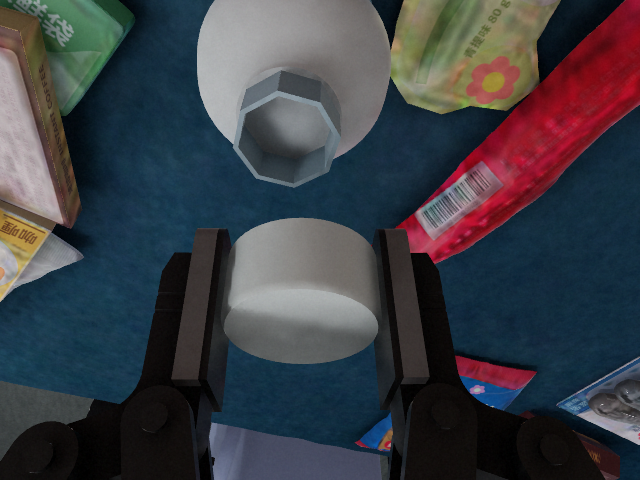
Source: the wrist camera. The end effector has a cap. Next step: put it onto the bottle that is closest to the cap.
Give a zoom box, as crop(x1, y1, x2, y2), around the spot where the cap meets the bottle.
crop(80, 0, 460, 380)
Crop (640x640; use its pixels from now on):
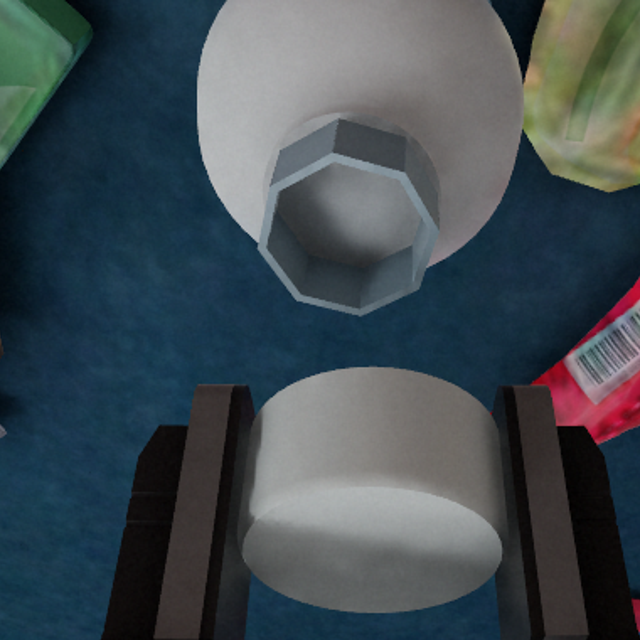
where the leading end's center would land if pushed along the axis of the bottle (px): x=381, y=310
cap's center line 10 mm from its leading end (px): x=373, y=508
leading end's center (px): x=375, y=449
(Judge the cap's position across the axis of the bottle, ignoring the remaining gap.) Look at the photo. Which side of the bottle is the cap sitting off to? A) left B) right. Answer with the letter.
B
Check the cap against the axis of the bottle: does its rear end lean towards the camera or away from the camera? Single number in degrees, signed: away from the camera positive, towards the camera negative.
11
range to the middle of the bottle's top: 14.1 cm
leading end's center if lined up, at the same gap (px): x=332, y=372
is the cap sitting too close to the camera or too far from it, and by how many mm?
too far from the camera, 13 mm
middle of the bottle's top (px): x=347, y=240
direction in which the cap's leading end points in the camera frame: [0.00, -0.78, 0.63]
